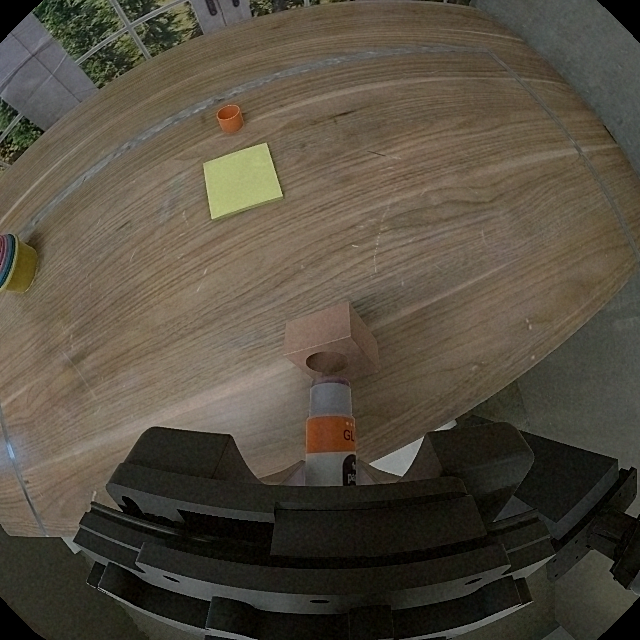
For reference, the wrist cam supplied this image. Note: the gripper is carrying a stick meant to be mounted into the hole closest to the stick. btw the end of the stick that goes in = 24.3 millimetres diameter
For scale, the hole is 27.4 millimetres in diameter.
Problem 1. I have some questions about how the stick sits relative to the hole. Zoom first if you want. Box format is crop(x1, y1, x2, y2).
crop(240, 300, 430, 490)
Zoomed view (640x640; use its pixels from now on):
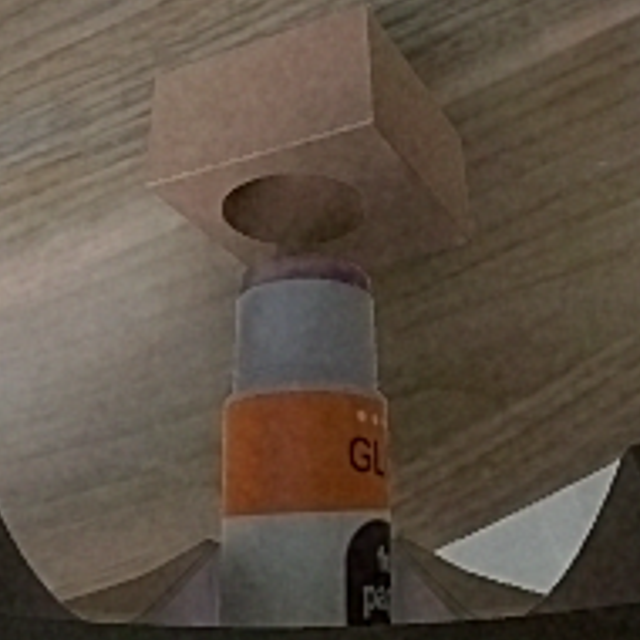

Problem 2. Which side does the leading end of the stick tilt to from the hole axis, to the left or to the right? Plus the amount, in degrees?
0 deg

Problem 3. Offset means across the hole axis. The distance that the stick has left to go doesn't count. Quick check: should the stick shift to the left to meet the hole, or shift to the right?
It should shift to the left.

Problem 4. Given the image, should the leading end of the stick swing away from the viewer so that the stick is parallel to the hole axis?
yes

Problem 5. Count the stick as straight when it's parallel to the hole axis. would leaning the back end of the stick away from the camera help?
no

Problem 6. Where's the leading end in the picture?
(303, 274)

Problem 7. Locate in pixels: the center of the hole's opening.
(294, 211)

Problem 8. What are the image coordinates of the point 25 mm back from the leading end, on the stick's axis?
(304, 408)

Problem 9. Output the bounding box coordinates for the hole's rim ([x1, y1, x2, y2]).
[221, 173, 367, 245]

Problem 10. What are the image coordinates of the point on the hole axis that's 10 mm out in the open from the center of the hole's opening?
(294, 259)

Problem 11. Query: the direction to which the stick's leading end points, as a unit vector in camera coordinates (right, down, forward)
[0.01, -0.83, 0.57]

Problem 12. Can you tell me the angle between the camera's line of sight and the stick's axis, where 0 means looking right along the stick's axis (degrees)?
68 deg

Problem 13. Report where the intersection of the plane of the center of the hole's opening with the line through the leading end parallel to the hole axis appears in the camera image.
(303, 211)
